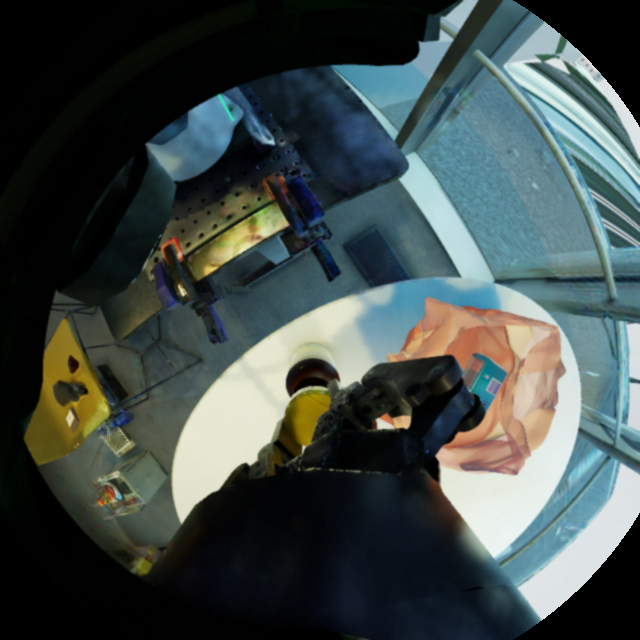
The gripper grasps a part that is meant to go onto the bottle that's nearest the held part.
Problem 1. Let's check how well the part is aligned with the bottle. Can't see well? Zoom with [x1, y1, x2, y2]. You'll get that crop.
[260, 350, 370, 460]
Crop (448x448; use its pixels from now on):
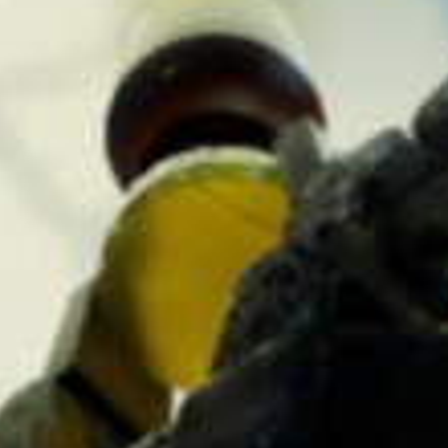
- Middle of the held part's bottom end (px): (223, 257)
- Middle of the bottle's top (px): (218, 188)
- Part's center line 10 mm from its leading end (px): (225, 279)
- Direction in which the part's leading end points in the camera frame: [-0.05, -0.01, 1.00]
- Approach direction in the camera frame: [-0.04, -0.11, 0.99]
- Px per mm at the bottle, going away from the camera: 4.6
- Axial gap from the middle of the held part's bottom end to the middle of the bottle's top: 30.1 mm
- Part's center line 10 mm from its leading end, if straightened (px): (225, 284)
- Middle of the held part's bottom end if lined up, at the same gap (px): (221, 255)
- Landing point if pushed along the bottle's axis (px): (220, 189)
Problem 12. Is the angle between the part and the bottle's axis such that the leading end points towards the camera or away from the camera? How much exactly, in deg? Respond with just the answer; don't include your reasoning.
Away, 6°
